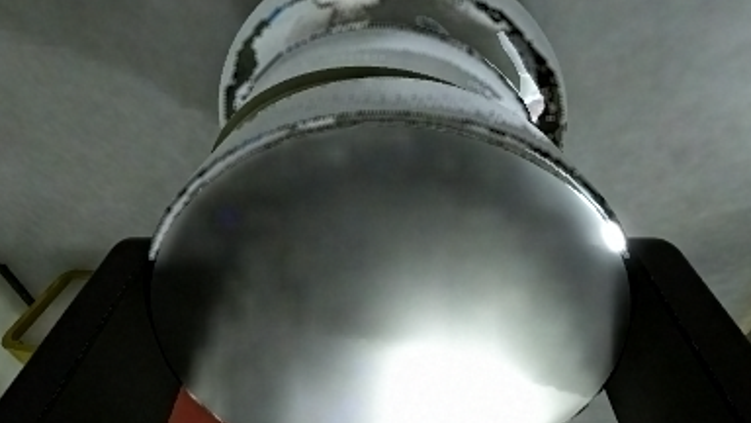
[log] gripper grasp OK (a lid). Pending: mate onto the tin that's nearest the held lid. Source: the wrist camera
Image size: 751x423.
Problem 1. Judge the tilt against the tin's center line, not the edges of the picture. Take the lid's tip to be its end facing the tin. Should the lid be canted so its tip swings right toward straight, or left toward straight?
Right
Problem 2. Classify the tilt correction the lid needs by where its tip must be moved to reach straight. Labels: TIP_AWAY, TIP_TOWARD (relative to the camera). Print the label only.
TIP_TOWARD
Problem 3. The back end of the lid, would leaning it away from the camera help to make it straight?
Yes
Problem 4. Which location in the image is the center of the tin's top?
[372, 226]
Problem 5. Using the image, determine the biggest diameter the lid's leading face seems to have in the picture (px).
408
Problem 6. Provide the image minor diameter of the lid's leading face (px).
321
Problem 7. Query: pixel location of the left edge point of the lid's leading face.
[185, 251]
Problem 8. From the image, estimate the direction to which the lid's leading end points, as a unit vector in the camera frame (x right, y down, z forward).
[0.04, -0.40, 0.92]
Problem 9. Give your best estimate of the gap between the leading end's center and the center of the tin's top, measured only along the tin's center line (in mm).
8.5
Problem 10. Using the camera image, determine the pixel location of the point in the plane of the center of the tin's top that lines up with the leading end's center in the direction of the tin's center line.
[388, 229]
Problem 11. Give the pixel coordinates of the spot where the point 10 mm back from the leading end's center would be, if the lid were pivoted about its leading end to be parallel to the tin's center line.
[378, 332]
